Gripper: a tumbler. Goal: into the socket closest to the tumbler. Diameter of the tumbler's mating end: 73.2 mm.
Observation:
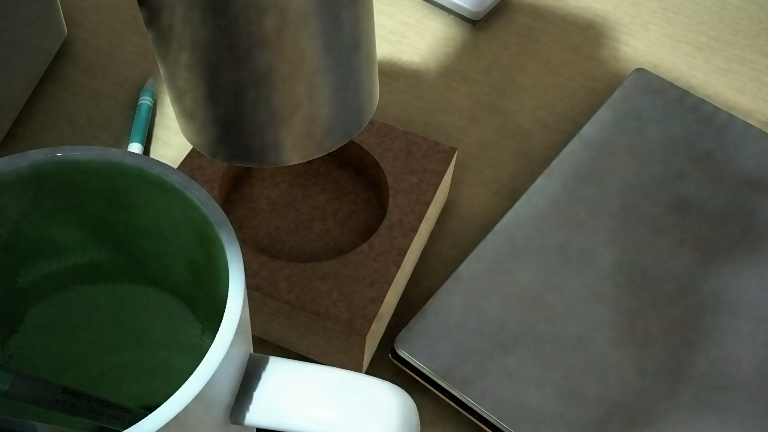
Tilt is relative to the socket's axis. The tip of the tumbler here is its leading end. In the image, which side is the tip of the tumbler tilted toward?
Right
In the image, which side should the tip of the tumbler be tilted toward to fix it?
Left
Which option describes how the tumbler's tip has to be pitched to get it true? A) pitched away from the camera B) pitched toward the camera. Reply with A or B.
A
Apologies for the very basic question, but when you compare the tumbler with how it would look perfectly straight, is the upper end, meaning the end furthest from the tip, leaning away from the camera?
Yes
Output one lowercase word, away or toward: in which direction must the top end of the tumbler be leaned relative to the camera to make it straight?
toward
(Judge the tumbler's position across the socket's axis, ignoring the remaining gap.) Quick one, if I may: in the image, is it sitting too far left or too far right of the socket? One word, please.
left
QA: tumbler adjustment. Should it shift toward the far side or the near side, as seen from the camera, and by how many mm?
Far side, 14.5 mm
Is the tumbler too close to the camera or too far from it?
Too close
